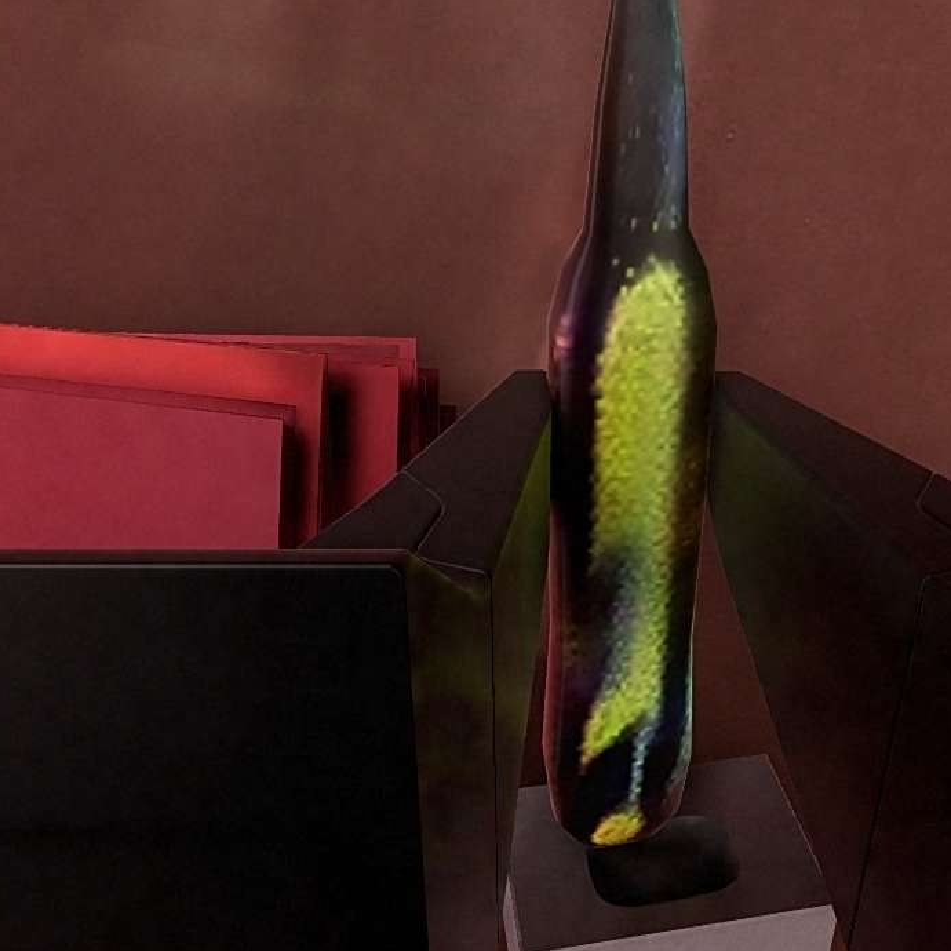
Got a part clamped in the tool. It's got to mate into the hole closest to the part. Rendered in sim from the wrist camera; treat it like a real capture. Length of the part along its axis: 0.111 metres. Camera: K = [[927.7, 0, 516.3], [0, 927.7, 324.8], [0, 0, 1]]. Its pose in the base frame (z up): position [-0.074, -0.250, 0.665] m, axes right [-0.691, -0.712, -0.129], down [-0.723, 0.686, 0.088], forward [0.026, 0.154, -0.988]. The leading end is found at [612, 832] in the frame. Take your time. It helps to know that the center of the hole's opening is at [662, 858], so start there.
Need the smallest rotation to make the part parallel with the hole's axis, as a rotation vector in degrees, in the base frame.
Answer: [-3, -3, 0]
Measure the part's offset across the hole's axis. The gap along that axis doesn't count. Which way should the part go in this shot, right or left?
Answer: It should go right.
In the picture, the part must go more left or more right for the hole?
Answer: More right
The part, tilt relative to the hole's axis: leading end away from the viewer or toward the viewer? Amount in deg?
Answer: Toward, 4 degrees
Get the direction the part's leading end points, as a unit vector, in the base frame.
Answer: [-0.67, 0.69, -0.27]
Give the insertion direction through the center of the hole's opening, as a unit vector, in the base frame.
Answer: [-0.66, 0.68, -0.33]
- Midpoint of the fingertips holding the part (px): [607, 412]
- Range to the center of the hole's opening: 15.1 cm
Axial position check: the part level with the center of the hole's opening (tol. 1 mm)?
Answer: No
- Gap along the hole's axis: 0.4 cm
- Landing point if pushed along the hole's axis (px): [612, 850]
